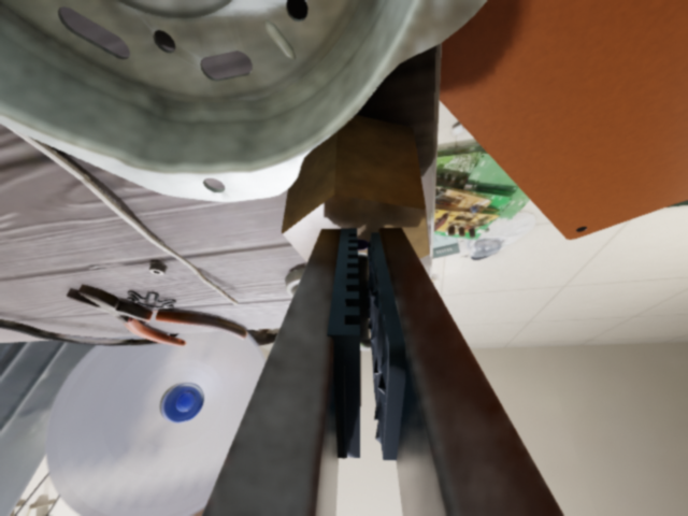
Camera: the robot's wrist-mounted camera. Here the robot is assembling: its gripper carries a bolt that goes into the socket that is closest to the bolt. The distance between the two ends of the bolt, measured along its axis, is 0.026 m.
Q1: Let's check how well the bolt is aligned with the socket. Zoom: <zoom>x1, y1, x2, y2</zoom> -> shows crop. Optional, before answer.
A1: <zoom>260, 180, 430, 350</zoom>
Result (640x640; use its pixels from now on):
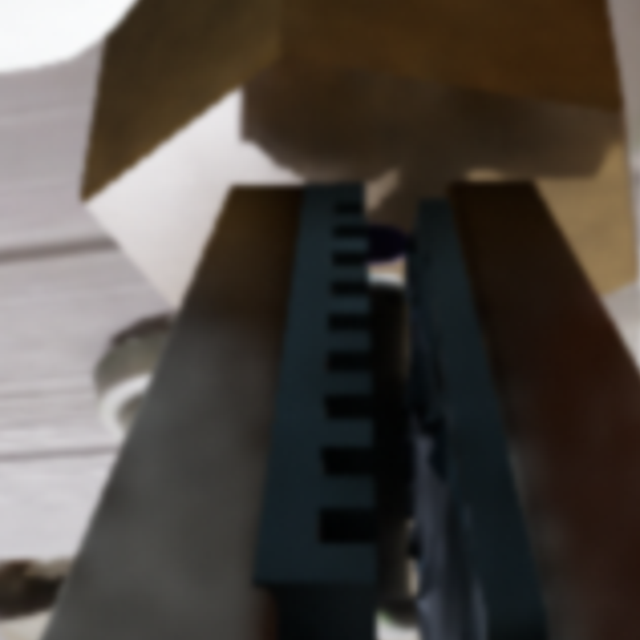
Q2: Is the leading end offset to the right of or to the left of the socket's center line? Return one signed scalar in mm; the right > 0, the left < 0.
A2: 0.4
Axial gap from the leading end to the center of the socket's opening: 3.0 mm
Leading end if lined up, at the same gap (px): [374, 278]
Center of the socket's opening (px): [373, 245]
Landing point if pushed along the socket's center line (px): [379, 244]
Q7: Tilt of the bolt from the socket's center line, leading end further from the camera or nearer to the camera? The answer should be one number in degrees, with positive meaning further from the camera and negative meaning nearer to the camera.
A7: -19.5
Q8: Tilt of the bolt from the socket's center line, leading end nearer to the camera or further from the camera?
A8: Nearer
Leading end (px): [379, 277]
